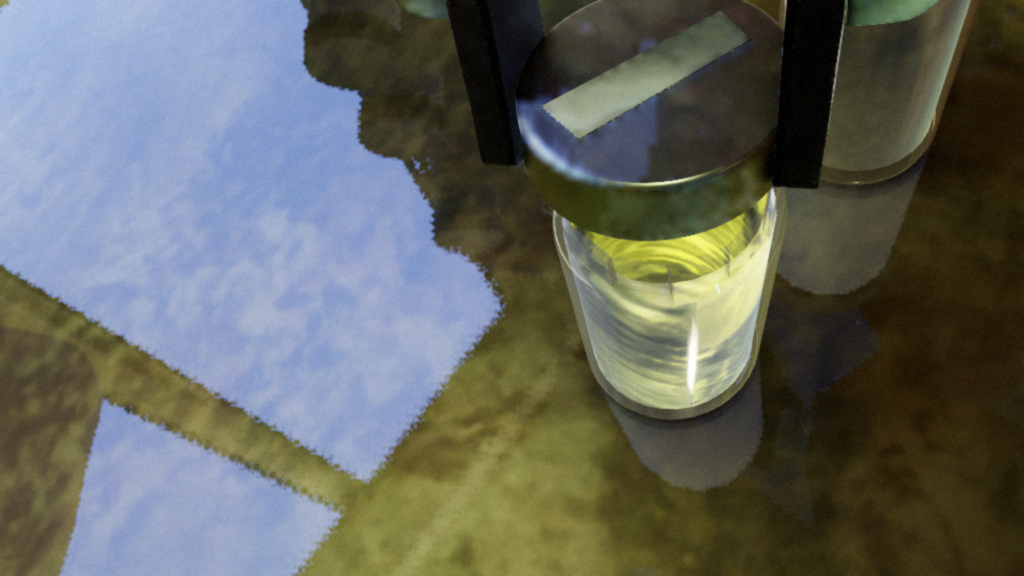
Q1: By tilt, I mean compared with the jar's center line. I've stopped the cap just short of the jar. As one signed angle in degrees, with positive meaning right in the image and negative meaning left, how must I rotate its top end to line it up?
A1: -2°
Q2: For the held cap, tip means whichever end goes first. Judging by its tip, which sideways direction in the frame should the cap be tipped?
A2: Right
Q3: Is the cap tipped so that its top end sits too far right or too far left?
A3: right
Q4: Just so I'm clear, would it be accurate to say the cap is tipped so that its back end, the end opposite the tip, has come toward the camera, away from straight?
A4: No
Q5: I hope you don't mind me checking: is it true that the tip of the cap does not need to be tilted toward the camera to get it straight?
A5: Yes
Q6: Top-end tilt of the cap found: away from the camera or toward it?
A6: The top end is tilted 6° away from the camera.
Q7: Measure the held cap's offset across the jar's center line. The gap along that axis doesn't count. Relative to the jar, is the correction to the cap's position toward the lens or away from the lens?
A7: Toward the lens
